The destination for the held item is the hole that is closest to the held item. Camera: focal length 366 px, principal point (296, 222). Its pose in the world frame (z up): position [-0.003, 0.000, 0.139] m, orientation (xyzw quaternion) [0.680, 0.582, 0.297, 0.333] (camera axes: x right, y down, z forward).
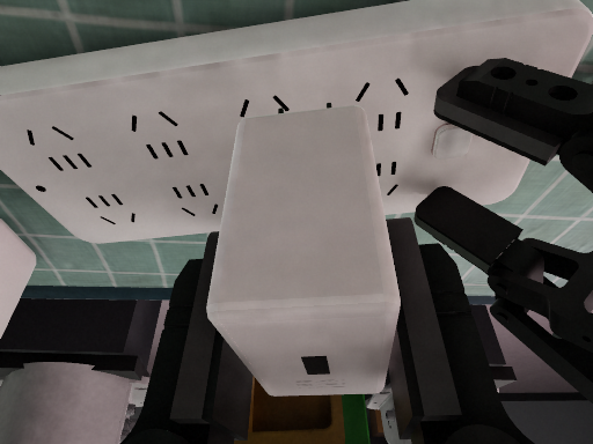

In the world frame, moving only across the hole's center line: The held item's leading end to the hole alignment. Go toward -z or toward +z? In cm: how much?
+z, 0.25 cm
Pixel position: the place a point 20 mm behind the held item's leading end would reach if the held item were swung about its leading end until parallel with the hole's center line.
(313, 269)
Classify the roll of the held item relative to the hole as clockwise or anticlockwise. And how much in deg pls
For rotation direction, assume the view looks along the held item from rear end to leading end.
clockwise, 1°
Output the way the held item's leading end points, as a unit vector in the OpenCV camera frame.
[0.13, 0.61, 0.78]
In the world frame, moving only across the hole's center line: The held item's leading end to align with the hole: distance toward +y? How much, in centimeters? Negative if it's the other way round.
-1.55
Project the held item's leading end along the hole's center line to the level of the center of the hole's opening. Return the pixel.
(328, 339)
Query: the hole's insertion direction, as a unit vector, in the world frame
[1.00, 0.00, 0.00]
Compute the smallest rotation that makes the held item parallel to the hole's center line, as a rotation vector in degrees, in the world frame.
[0, 1, 1]
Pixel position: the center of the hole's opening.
(283, 349)
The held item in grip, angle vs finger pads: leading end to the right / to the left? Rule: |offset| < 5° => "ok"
ok
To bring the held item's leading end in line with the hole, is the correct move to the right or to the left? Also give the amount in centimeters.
left, 1.54 cm
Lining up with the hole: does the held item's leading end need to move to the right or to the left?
left
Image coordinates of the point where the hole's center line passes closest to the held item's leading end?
(266, 317)
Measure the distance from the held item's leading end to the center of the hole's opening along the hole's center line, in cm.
2.80 cm
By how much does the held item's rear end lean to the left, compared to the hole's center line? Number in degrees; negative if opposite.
-1
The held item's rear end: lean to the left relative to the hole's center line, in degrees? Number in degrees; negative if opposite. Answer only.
-1
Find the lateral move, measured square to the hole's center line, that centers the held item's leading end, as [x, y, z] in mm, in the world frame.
[0.0, -15.5, 2.5]
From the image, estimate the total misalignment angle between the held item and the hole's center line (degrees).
2°
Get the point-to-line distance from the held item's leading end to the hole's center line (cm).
1.56 cm
